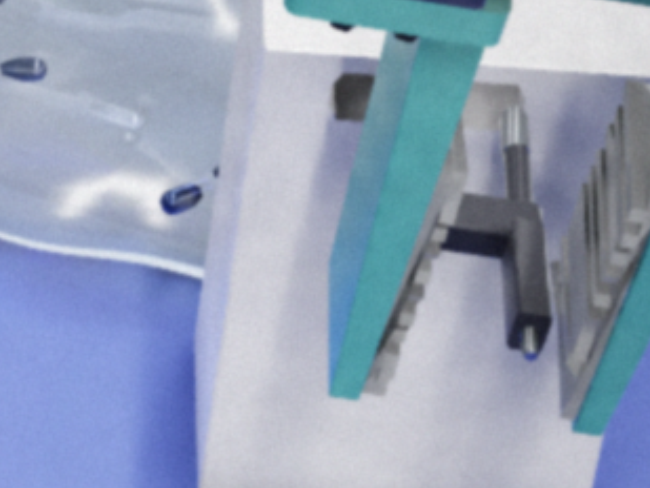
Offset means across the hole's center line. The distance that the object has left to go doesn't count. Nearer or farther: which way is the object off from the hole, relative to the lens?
Nearer
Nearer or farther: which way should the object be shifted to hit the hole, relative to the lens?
Farther
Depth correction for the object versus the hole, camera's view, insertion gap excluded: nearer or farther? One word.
farther
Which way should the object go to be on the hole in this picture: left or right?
left
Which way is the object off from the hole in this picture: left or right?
right
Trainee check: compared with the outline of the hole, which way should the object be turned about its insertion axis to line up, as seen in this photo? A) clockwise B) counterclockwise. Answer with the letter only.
B
